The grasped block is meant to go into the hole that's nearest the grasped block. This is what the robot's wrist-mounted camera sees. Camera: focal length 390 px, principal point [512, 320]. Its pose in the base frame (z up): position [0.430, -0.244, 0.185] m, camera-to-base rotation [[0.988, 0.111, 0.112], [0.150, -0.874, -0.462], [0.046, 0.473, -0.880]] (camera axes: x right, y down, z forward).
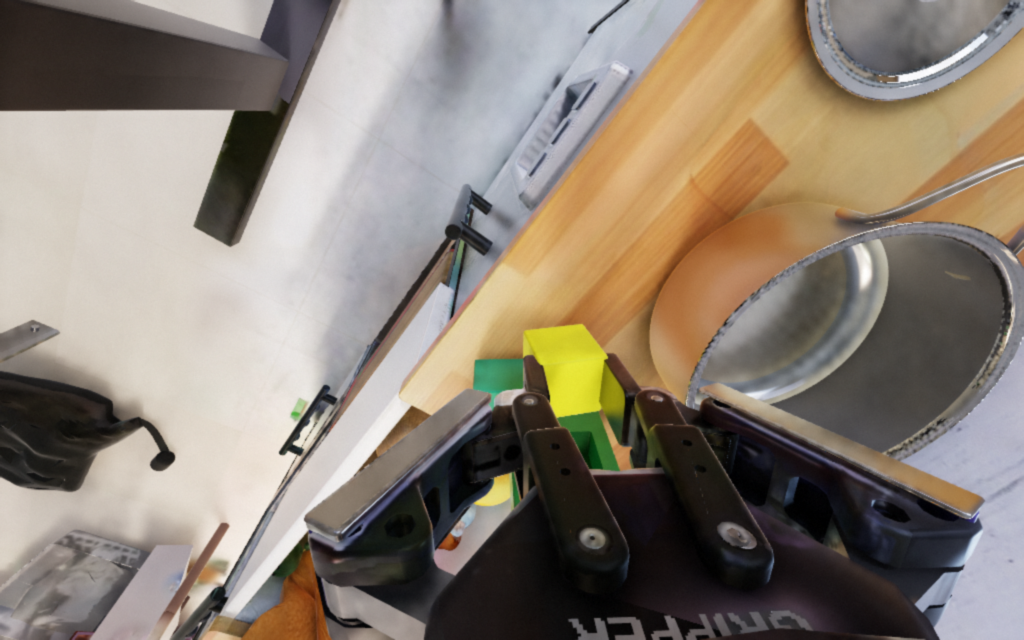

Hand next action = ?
Roll the grasped block 9 deg clockwise, as seen from its rear end. Shift the grasped block 7.7 mm right and 6.4 mm to the far side. Then slide it straight in.
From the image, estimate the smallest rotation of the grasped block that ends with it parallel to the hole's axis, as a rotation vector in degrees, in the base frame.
[0, 0, -1]
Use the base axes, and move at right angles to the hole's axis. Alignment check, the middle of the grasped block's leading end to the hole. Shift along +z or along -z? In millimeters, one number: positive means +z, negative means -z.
-4.4
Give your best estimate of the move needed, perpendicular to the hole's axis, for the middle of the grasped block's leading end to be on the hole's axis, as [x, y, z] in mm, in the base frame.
[8.9, 1.2, -4.4]
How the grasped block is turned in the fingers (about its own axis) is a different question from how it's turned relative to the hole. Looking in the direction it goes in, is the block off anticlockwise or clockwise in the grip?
anticlockwise
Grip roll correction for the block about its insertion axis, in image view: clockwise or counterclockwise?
clockwise
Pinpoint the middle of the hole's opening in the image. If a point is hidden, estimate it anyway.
[569, 452]
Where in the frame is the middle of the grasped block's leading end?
[559, 395]
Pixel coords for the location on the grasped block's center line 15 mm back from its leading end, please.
[561, 369]
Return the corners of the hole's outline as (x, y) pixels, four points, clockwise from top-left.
[537, 432], [591, 431], [605, 475], [544, 477]
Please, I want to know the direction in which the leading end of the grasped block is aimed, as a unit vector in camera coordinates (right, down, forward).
[0.00, 0.88, 0.47]
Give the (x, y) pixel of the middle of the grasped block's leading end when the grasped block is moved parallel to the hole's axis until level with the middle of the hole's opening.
[553, 459]
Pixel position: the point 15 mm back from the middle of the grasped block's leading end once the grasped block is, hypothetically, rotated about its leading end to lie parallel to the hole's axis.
[562, 369]
